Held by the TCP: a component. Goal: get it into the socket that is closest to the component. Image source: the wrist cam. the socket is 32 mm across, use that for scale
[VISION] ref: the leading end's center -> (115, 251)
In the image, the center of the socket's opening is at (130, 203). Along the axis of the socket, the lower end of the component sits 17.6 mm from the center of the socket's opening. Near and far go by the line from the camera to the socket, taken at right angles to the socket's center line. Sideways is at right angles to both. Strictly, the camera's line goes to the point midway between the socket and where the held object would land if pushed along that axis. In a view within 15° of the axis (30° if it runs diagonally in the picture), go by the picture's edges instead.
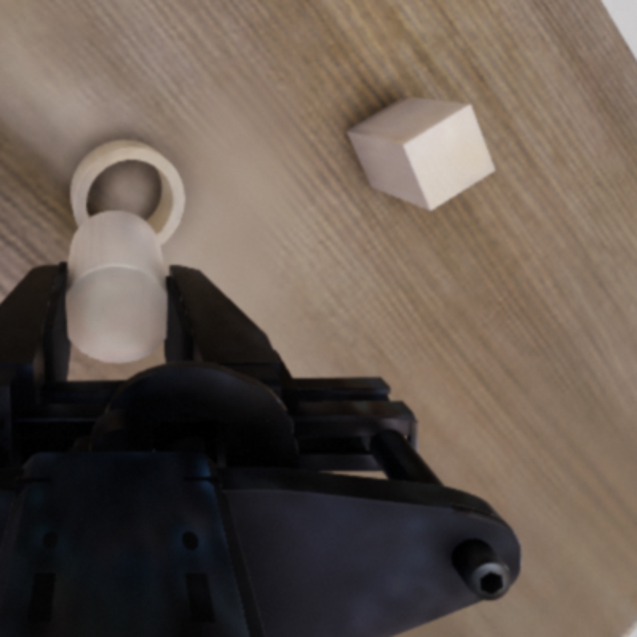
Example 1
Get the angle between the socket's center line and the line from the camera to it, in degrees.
23°

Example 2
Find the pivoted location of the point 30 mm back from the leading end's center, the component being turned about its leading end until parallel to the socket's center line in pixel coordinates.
(136, 303)

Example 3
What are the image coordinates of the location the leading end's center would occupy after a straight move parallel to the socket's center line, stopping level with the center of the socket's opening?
(106, 230)

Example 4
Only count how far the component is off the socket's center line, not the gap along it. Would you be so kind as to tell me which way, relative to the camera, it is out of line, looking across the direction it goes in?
Away from the camera

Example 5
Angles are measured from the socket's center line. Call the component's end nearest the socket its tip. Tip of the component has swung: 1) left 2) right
2

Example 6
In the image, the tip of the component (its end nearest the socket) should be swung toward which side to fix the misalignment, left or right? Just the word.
left

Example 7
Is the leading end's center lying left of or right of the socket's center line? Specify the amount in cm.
left, 1.23 cm

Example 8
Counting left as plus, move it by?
-12.3 mm
